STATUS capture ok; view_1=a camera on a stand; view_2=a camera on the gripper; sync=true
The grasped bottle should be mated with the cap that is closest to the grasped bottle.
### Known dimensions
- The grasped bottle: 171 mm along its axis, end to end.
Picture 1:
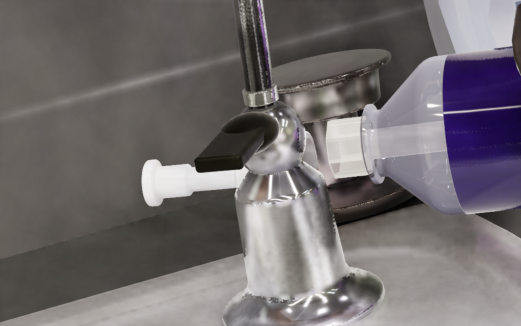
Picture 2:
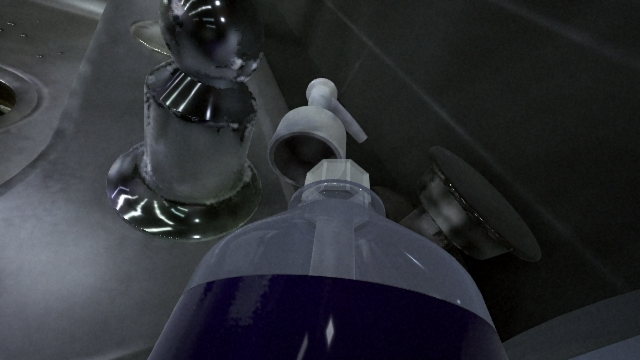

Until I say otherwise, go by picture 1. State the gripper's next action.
Tilt the grasped bottle's back end 3° toward the bottom of the picture, pivoting on its leading end. Shift the grasped bottle 6.1 mm toward the bottom of the picture and 8.6 mm to the near side. Then slide it straight in.
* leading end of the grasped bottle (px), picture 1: (333, 149)
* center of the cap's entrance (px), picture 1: (309, 170)
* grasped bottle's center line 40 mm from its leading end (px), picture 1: (464, 134)
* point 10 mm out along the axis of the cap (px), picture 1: (342, 168)
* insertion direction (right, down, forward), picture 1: [-0.96, 0.06, 0.27]
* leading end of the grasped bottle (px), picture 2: (337, 182)
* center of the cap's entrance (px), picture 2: (305, 162)
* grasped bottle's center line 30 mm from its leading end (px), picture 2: (330, 288)
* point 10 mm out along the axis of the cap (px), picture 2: (299, 185)
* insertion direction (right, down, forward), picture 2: [0.12, -0.70, 0.70]
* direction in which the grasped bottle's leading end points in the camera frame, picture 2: [0.10, -0.67, 0.74]
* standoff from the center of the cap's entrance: 5.9 mm
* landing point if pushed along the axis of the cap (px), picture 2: (338, 169)
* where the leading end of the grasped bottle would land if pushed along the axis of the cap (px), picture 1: (315, 150)

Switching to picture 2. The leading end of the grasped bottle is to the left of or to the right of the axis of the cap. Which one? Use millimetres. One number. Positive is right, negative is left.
10.5

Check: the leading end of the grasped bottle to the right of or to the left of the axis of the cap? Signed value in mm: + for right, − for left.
10.5
